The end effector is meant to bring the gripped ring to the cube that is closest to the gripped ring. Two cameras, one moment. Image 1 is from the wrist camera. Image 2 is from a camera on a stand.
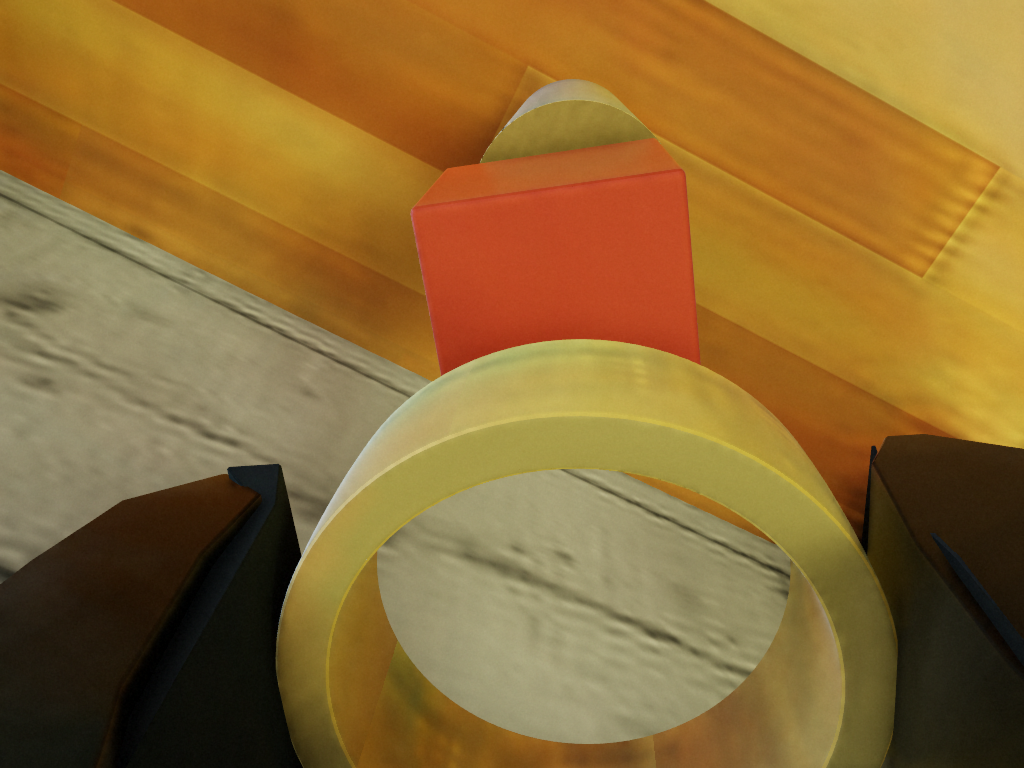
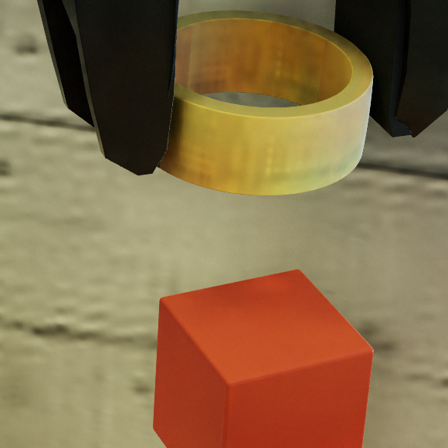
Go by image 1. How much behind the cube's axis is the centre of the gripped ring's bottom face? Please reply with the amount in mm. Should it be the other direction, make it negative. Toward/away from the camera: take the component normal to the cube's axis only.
+12.2
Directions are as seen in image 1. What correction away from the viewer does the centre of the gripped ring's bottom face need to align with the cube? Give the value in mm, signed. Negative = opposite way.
-12.2
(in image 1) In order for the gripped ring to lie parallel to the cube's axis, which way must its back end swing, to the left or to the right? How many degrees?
right, 1°
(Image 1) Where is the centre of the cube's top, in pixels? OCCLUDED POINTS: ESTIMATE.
(562, 322)
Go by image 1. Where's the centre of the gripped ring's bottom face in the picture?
(579, 577)
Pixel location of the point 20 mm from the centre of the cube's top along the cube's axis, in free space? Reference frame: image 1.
(561, 387)
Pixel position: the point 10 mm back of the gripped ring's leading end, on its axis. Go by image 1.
(579, 655)
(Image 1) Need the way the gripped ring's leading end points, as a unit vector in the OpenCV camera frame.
[0.08, -0.34, 0.94]
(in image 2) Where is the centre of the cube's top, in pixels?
(265, 321)
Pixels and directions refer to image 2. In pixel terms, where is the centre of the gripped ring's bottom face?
(247, 136)
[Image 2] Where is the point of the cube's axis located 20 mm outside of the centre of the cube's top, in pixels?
(274, 226)
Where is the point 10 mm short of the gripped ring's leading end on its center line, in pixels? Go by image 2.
(252, 86)
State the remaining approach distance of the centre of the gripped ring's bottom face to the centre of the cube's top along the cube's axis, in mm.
31.3 mm
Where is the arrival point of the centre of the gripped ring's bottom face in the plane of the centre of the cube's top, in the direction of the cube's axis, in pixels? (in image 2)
(235, 287)
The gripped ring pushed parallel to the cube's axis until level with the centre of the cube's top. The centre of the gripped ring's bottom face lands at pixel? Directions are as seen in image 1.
(576, 424)
